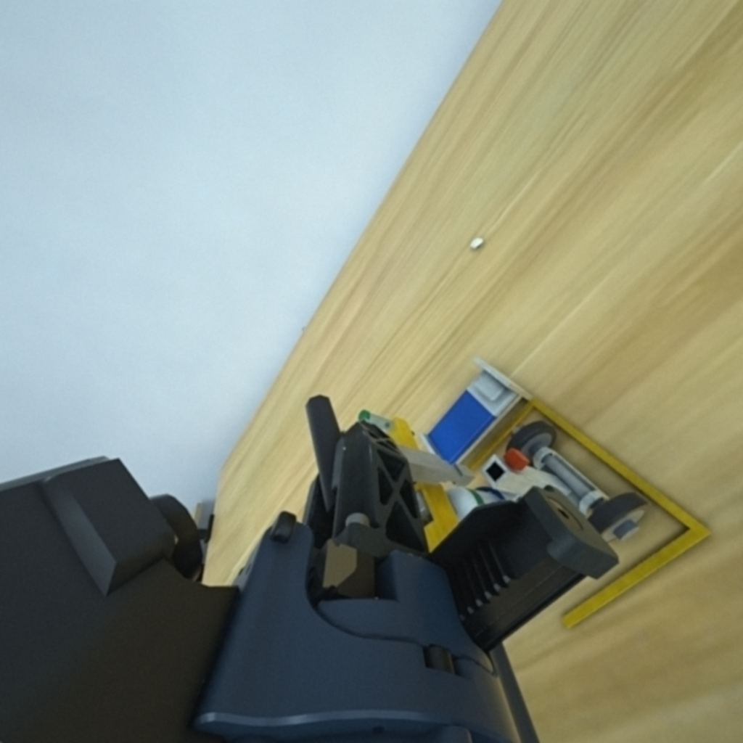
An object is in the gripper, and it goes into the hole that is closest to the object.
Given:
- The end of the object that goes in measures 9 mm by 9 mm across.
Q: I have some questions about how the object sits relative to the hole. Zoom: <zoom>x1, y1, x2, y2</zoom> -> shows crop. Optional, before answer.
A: <zoom>430, 430, 530, 530</zoom>
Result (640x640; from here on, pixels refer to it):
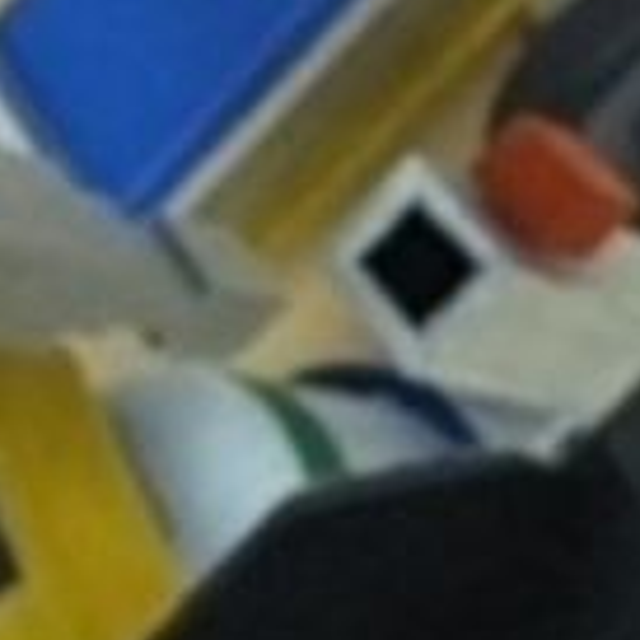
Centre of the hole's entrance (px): (409, 263)
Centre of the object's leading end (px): (251, 300)
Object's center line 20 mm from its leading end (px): (121, 272)
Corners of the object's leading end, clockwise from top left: (252, 245), (297, 305), (249, 356), (206, 295)
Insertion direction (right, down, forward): [0.78, 0.35, 0.52]
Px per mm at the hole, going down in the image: 10.4
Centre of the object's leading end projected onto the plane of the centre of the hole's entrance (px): (326, 319)
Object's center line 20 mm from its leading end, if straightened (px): (123, 268)
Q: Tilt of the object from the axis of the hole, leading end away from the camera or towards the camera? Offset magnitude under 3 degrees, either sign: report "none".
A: none
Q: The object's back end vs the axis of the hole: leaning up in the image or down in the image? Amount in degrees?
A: 1 degree down
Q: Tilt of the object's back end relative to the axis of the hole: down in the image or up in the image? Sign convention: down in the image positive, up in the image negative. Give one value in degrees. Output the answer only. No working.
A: 1
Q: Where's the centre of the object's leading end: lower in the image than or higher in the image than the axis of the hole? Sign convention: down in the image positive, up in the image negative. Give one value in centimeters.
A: 0.73
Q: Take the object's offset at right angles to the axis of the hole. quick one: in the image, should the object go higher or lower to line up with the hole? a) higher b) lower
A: a
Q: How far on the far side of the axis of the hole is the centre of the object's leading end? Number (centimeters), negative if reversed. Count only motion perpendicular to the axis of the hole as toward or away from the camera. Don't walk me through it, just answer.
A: 0.79
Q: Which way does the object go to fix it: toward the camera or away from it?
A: Toward the camera, 7.9 mm.
